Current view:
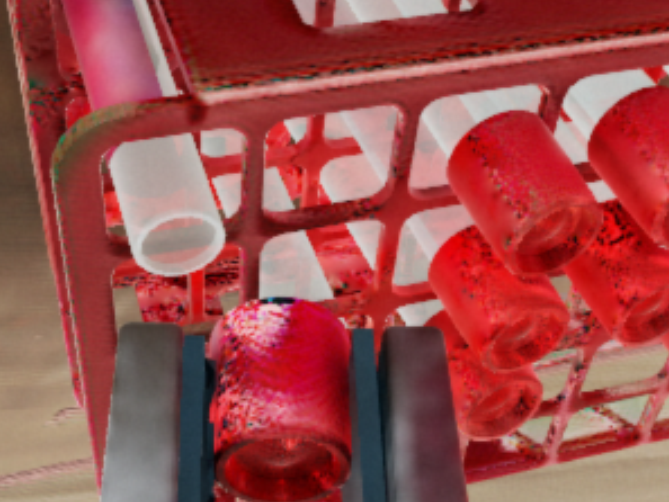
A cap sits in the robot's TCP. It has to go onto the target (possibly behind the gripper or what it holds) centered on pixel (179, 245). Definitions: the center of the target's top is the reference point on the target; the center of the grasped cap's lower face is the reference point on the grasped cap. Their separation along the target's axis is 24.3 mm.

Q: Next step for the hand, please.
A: Swing the cap's back end 14° right and 4° away from the camera, pivoting on its leading end. Shift the cap 7.4 mm left and 8.6 mm away from the camera. Then push it straight on.

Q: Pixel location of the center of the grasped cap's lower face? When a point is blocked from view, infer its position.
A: (280, 340)

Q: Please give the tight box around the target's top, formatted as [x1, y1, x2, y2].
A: [132, 211, 226, 277]

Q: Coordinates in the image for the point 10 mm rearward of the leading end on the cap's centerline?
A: (281, 418)

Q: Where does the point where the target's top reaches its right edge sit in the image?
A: (225, 231)

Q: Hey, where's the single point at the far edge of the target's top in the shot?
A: (190, 274)

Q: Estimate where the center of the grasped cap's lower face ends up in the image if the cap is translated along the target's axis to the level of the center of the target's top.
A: (224, 178)
